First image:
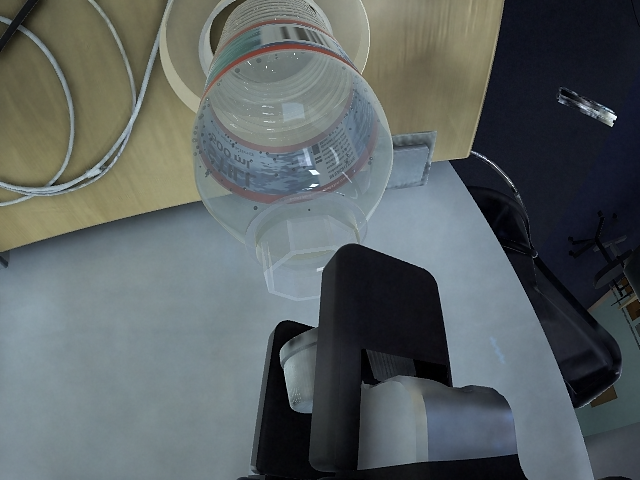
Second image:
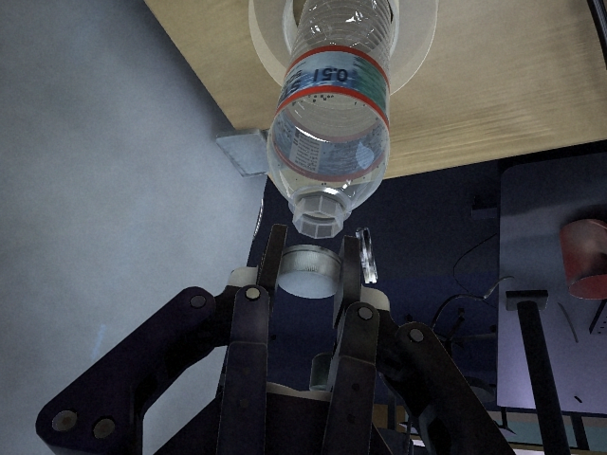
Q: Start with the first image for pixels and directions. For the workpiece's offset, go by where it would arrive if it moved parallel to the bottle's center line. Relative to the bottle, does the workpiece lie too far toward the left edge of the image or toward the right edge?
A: It lies too far toward the right edge.
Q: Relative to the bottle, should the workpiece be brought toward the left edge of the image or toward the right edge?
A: It should be brought toward the left edge.
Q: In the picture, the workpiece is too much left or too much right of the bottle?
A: Too much right
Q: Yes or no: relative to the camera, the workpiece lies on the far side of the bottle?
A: Yes
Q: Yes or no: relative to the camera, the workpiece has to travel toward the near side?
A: Yes
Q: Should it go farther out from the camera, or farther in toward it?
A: Farther in toward the camera, 3.0 mm.
